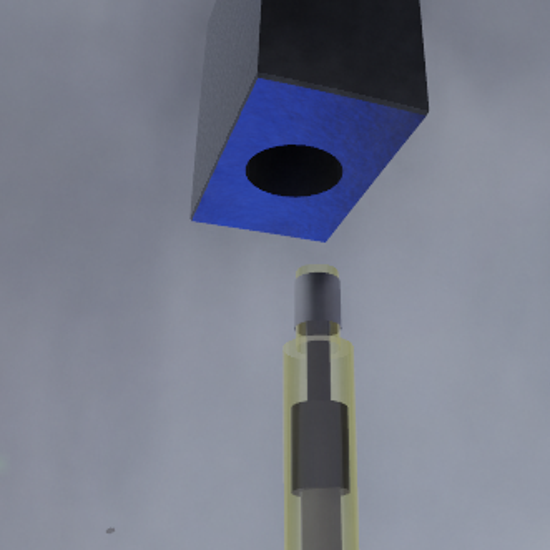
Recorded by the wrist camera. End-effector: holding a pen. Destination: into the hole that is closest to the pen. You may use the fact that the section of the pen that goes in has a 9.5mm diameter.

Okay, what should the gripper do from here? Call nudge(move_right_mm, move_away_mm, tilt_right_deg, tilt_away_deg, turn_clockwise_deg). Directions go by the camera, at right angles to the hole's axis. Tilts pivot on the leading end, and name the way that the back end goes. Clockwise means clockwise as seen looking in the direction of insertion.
nudge(-3.3, -6.5, -1, 0, 0)
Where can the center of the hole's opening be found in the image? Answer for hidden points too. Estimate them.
[294, 172]
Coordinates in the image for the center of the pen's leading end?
[317, 273]
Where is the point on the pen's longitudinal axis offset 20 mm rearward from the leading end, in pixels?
[319, 410]
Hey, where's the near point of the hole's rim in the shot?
[293, 144]
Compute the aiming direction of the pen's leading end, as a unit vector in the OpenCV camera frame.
[-0.02, -0.95, 0.31]
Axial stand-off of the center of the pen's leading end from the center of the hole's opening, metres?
0.013 m
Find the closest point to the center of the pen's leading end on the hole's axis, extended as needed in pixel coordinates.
[292, 251]
